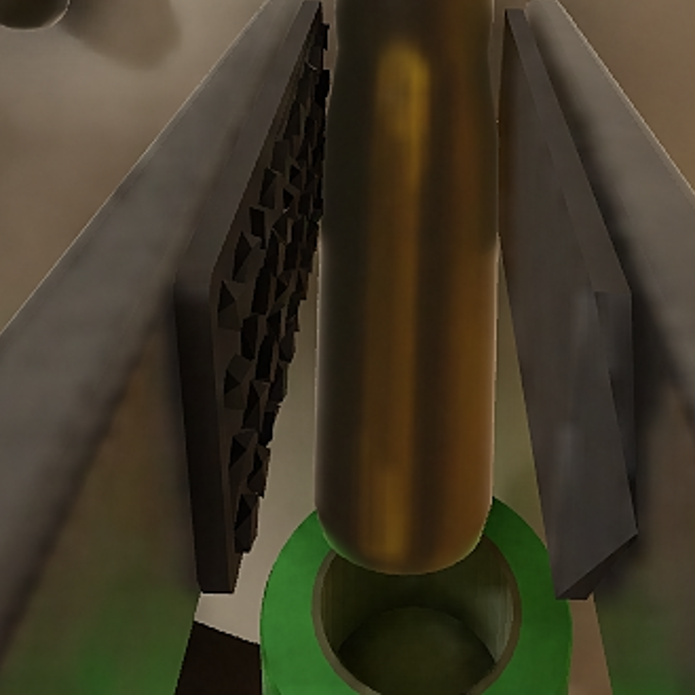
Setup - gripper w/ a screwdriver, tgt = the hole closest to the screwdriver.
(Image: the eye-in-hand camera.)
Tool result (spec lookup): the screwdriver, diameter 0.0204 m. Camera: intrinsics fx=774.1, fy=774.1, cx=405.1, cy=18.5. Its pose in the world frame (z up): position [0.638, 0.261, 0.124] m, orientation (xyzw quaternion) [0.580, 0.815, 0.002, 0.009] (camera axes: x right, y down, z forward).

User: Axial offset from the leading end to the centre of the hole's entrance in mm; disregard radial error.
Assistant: 4 mm

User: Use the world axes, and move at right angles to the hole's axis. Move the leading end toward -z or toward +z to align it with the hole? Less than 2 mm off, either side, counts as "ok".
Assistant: +z

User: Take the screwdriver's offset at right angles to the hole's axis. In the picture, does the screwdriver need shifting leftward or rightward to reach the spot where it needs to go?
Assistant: It needs shifting rightward.

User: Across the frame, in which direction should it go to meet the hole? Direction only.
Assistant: right

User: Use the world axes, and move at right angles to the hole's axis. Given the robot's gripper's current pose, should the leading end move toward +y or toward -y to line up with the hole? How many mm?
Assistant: +y, 2 mm

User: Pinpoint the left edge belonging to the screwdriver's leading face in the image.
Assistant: [324, 533]

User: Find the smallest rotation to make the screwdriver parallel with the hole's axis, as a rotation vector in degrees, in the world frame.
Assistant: [-5, 16, 0]

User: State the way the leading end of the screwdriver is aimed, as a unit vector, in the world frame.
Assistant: [0.95, 0.30, 0.05]

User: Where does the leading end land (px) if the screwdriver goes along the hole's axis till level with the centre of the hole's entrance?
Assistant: [400, 564]

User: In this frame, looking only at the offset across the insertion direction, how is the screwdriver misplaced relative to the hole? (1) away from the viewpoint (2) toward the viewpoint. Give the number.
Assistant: 1

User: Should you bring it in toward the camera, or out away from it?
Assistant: In toward the camera

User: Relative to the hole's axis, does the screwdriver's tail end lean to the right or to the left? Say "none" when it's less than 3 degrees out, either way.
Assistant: none

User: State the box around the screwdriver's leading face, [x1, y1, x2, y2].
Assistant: [325, 491, 477, 589]

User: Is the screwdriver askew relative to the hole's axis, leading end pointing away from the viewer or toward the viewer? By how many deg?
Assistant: toward, 16 degrees

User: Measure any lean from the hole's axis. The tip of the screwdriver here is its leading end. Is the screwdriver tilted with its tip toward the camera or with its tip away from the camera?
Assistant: It's tilted 16° with its tip toward the camera.

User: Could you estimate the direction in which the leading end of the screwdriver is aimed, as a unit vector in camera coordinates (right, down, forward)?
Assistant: [-0.02, 1.00, -0.03]

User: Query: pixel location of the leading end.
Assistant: [401, 535]

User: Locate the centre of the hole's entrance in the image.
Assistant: [416, 597]

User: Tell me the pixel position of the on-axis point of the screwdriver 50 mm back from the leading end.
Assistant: [411, 94]
